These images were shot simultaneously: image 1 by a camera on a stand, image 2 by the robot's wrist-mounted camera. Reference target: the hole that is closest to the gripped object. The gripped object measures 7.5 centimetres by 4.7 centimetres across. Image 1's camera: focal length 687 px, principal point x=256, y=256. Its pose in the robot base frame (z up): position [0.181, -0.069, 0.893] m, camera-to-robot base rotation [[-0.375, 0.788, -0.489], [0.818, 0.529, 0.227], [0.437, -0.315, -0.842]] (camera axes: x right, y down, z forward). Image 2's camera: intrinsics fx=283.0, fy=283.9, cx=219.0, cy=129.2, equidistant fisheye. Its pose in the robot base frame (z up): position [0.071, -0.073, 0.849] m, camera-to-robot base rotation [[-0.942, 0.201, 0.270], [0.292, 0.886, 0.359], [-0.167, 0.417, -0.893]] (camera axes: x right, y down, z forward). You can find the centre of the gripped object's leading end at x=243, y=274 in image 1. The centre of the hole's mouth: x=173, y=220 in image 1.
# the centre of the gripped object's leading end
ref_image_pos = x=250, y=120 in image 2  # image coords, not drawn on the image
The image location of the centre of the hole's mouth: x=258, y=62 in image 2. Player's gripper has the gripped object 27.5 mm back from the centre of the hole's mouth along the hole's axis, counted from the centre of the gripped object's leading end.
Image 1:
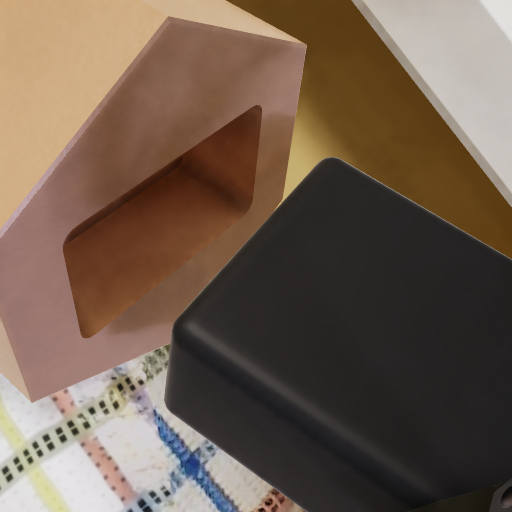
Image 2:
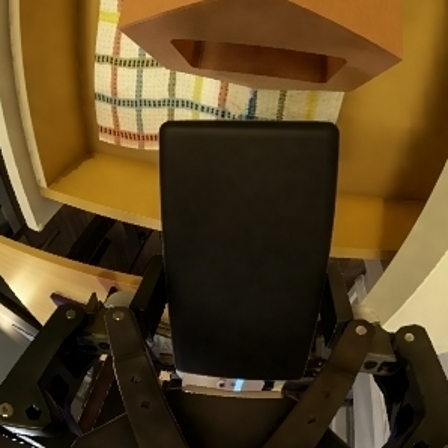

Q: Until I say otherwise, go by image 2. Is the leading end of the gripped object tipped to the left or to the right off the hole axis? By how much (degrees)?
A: Left, 7 degrees

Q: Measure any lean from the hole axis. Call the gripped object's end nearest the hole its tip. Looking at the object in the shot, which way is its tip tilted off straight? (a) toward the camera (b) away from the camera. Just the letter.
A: a

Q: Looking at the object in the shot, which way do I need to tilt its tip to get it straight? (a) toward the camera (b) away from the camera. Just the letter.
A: b

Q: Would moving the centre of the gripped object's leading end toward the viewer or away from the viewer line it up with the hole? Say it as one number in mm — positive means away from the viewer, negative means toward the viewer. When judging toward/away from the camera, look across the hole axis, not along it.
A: -0.7
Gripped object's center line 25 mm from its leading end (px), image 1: x=318, y=323
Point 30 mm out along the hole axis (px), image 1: x=251, y=277
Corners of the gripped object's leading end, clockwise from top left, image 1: x=325, y=150, x=294, y=242, x=159, y=402, x=167, y=322
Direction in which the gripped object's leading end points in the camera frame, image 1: [-0.82, -0.53, 0.22]
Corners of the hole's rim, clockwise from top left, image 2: x=166, y=38, x=350, y=59, x=324, y=84, x=192, y=68
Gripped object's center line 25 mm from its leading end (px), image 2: x=249, y=173
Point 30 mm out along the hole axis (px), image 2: x=250, y=125
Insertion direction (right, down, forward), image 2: [0.14, -0.99, 0.04]
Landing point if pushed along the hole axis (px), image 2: x=257, y=63
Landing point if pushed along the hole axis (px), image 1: x=173, y=223

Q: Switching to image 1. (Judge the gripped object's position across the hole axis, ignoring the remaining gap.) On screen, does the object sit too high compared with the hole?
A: No

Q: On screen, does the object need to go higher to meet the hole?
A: Yes
